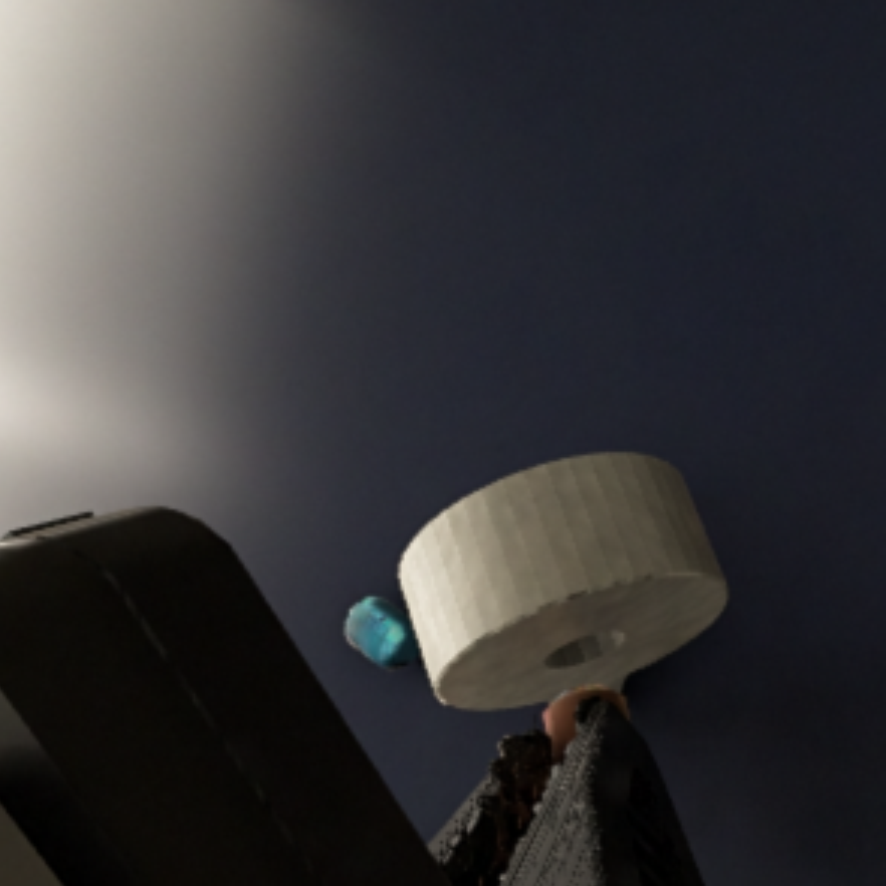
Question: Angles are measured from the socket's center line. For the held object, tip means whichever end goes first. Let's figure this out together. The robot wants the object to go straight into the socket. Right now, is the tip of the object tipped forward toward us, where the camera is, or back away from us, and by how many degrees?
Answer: Back away from us, 9 degrees.
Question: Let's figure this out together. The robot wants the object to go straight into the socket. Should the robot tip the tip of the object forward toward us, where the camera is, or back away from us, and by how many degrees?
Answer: Forward toward us, 9 degrees.
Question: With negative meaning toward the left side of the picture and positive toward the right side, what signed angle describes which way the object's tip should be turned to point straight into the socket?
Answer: -6°
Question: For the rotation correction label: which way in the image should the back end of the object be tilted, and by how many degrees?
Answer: Right, 6°
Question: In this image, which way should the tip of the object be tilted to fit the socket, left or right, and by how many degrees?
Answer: Left, 6 degrees
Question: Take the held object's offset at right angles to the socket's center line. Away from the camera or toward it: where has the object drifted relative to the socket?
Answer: Toward it
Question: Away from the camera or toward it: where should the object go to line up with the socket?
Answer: Away from it
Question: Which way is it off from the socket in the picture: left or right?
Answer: Left
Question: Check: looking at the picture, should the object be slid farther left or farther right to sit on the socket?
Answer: Farther right
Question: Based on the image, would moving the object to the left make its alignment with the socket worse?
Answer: Yes
